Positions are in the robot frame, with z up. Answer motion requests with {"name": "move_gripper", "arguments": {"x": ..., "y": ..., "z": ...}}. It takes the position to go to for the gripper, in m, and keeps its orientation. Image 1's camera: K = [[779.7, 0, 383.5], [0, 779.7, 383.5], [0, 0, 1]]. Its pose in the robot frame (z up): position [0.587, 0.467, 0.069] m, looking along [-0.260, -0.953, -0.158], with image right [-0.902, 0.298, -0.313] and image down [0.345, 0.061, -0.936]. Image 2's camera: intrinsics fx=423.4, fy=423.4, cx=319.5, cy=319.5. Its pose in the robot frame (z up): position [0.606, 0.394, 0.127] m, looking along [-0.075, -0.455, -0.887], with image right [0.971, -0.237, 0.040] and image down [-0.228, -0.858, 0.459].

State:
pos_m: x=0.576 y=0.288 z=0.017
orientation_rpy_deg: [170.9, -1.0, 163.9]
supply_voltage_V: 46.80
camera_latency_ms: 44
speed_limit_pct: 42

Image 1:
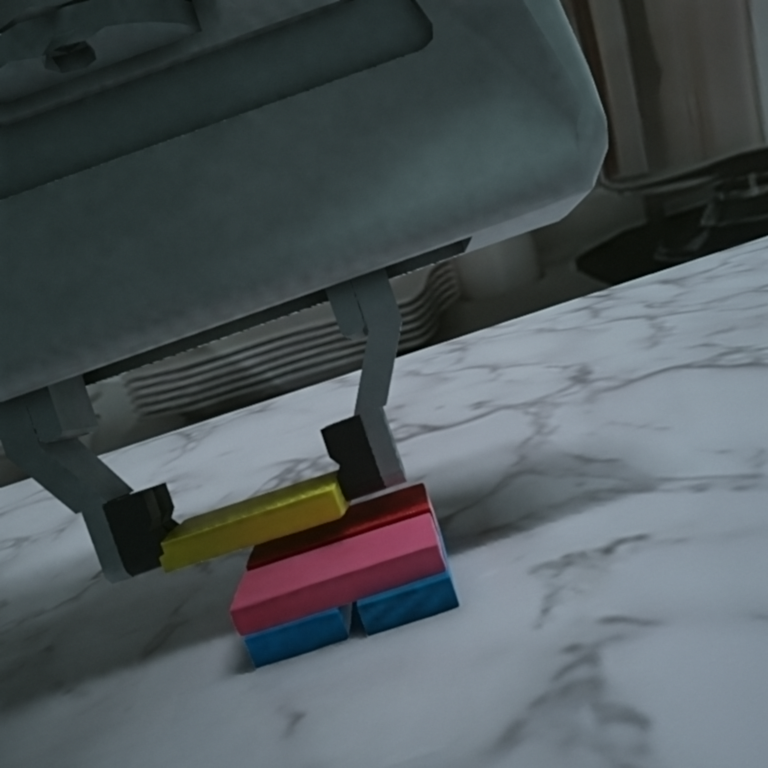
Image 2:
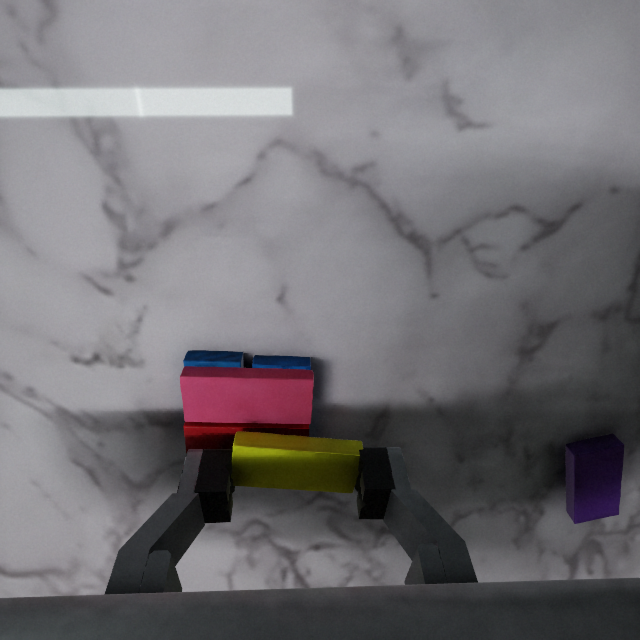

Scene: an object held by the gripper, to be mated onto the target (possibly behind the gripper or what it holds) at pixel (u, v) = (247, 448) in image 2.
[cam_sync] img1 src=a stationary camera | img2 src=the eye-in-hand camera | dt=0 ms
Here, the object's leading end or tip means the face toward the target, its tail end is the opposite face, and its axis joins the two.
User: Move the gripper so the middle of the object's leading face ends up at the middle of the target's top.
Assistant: {"name": "move_gripper", "arguments": {"x": 0.559, "y": 0.292, "z": 0.014}}
